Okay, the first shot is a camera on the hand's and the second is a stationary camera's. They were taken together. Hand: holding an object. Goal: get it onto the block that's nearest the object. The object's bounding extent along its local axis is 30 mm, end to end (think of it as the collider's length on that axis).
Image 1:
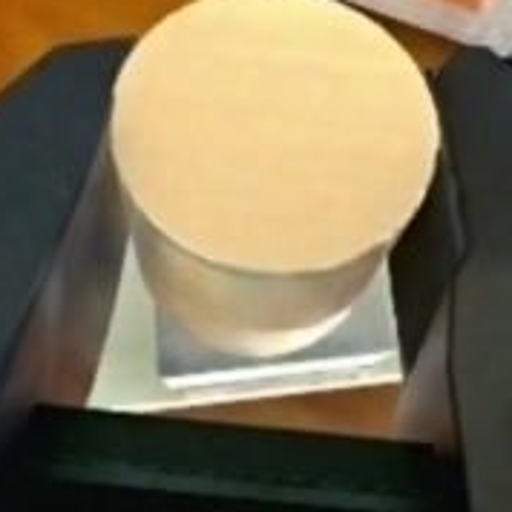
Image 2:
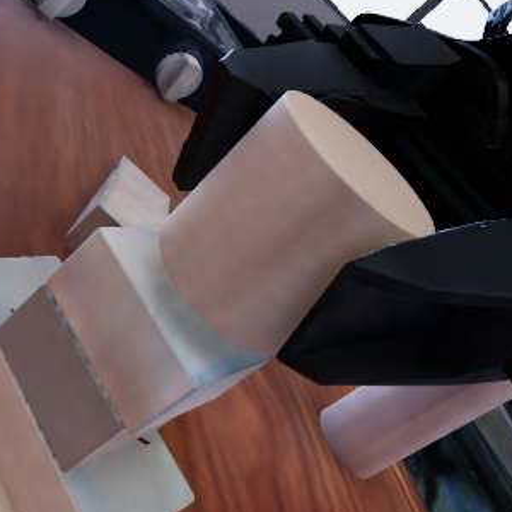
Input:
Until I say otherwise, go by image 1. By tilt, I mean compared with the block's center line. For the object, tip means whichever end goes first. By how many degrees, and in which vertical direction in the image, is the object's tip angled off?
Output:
5° down
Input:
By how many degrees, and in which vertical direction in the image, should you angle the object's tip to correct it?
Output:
5° up
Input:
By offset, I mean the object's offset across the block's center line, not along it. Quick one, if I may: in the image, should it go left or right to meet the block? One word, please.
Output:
right
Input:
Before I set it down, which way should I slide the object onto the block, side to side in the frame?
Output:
Right
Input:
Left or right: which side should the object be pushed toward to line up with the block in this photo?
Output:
right
